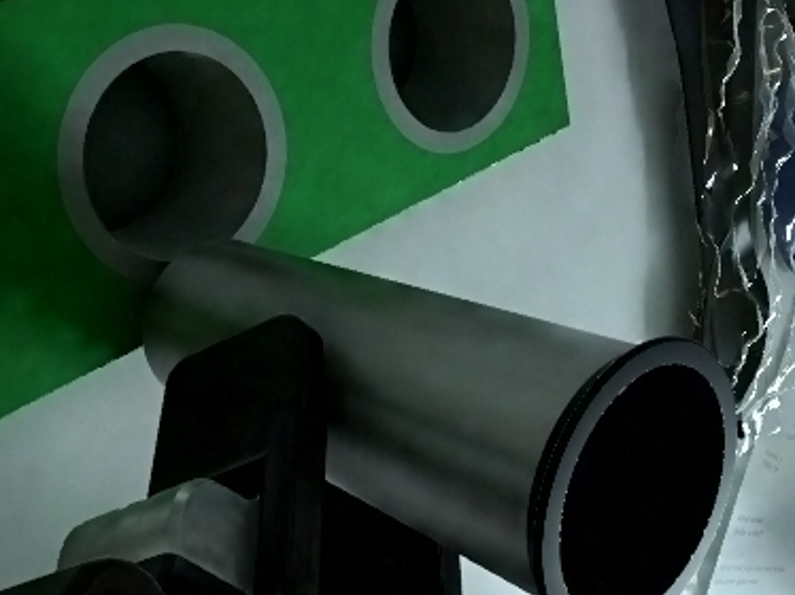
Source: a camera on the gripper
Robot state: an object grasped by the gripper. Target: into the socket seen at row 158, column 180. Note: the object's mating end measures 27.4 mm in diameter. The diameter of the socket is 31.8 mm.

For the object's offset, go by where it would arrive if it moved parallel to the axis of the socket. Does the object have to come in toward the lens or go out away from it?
in
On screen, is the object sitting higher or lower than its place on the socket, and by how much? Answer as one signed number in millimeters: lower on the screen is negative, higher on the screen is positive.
-22.4 mm
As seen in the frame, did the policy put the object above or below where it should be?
Below
